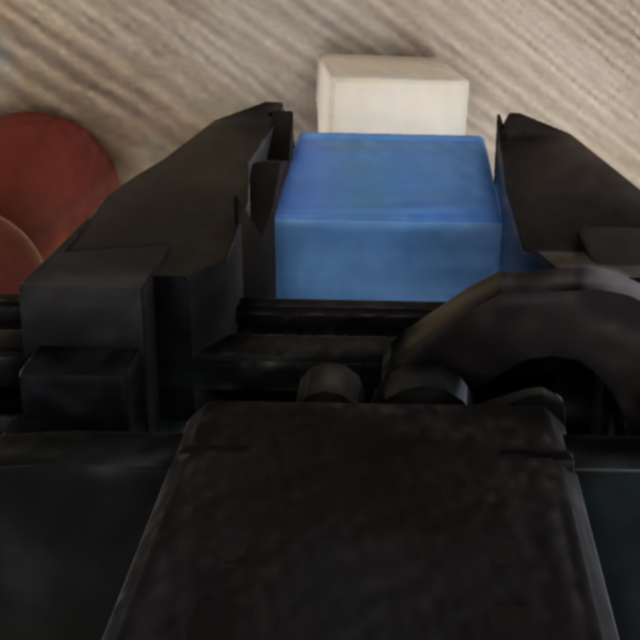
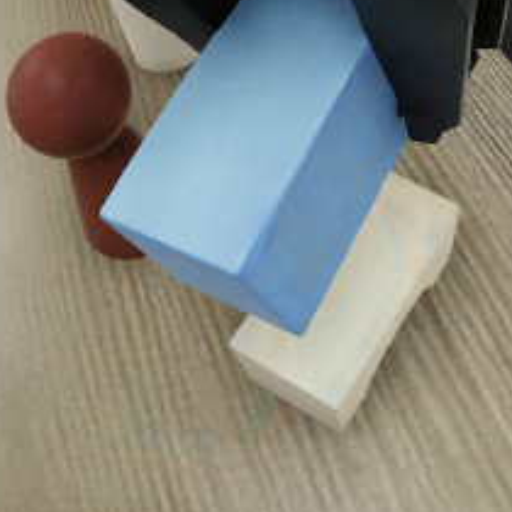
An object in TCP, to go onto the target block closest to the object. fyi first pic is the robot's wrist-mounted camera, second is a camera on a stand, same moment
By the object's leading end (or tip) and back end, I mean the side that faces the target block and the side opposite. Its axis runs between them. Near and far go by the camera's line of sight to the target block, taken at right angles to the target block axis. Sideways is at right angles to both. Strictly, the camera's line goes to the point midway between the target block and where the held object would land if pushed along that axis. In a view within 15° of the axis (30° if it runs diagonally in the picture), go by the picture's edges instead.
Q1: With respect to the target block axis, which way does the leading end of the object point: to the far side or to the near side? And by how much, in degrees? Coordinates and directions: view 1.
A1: 2.9° to the near side

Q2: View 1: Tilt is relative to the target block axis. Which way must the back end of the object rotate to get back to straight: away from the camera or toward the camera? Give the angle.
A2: Toward the camera, 2.9°

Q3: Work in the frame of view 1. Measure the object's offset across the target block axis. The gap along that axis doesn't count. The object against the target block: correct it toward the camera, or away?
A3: away

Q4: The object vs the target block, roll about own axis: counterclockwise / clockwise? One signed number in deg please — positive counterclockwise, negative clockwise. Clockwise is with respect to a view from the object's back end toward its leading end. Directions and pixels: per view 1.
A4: 3.3

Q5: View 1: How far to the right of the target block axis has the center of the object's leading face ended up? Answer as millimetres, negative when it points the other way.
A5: -6

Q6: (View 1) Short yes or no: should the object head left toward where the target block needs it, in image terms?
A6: No

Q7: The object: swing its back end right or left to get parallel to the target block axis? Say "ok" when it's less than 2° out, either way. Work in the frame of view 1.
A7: Right

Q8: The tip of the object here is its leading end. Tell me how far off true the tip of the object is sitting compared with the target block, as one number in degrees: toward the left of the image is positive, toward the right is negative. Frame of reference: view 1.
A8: -13.4°

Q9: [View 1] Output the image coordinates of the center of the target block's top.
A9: [392, 218]

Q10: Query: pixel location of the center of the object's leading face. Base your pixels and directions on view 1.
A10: [388, 297]

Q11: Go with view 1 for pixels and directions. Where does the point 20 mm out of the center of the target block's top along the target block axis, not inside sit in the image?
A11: [411, 256]

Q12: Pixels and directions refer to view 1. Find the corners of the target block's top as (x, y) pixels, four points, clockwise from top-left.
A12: [329, 75], [471, 79], [451, 349], [313, 356]

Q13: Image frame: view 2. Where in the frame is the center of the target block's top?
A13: [350, 271]

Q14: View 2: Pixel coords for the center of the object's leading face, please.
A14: [313, 173]

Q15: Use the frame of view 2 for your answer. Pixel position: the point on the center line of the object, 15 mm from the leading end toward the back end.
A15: [285, 128]

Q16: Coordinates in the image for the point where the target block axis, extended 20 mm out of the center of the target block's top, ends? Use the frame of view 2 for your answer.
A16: [347, 230]

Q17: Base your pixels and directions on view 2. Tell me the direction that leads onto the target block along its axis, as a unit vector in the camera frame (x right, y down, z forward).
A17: [0.07, 0.39, 0.92]

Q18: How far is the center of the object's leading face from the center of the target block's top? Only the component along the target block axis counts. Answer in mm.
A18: 36 mm

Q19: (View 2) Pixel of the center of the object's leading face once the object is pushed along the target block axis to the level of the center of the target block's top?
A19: [325, 257]

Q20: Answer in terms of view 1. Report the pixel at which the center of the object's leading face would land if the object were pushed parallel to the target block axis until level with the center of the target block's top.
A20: [359, 218]

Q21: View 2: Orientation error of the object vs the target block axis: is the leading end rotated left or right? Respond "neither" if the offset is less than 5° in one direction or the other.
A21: Right

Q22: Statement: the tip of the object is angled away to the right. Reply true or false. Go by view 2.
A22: true
